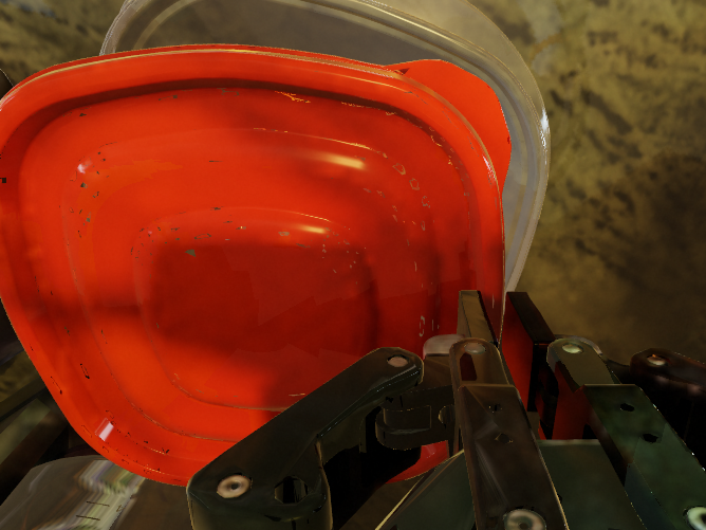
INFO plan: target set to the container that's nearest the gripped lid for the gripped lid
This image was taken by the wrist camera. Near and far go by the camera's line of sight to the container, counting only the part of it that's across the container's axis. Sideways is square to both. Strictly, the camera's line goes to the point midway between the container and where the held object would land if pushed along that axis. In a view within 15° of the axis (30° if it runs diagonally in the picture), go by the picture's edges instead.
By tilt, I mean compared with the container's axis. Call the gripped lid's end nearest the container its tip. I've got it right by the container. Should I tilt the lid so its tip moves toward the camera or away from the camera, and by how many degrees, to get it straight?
Tip away from the camera, 5°

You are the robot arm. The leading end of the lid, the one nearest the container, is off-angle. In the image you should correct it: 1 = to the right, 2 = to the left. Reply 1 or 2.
1

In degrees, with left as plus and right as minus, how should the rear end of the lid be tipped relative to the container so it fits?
+3°

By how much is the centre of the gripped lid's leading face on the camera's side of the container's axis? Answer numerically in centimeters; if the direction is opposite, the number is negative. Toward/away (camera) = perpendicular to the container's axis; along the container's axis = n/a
-2.06

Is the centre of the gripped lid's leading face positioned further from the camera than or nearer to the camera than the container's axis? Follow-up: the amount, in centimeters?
further, 2.06 cm
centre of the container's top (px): x=309, y=236
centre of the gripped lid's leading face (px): x=273, y=304
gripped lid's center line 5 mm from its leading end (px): x=270, y=312
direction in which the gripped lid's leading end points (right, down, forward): [-0.02, -0.50, 0.86]
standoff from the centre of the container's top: 1.87 cm
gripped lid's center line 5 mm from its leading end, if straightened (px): x=269, y=311
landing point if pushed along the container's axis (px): x=284, y=283
